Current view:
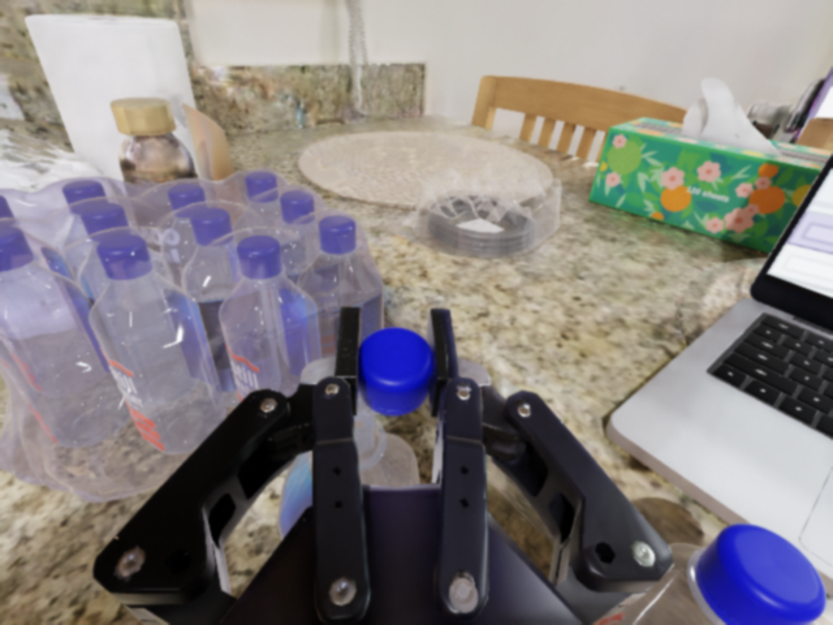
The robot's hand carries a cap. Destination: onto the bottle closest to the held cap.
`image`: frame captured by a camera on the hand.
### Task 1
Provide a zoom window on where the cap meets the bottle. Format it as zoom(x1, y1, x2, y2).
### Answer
zoom(280, 300, 520, 540)
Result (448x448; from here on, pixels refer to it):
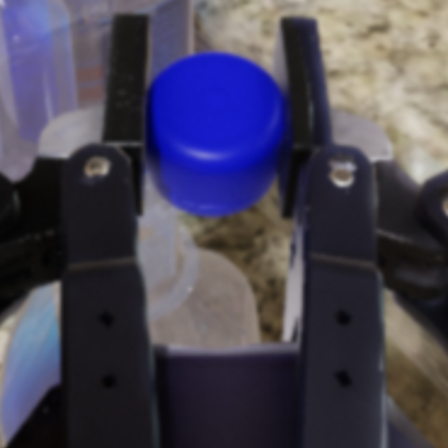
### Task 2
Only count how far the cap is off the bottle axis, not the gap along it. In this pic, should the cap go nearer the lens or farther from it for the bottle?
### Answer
Nearer
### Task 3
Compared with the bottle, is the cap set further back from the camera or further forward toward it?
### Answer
Further back
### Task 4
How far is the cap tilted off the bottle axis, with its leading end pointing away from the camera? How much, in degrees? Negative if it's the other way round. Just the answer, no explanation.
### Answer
14
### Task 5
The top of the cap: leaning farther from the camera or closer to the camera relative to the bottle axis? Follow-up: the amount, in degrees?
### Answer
Closer, 14°
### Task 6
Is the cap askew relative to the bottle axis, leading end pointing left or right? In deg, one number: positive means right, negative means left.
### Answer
1
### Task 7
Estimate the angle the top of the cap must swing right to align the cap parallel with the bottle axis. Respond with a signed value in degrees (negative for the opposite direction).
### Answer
1
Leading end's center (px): [212, 156]
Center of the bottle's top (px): [125, 206]
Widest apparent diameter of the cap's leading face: 135 px
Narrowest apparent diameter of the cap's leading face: 115 px
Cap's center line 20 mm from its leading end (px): [215, 102]
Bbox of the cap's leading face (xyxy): [144, 101, 279, 217]
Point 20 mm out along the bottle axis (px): [122, 140]
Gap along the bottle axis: 12.7 mm
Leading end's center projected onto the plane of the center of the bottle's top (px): [210, 197]
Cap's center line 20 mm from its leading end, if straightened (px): [215, 84]
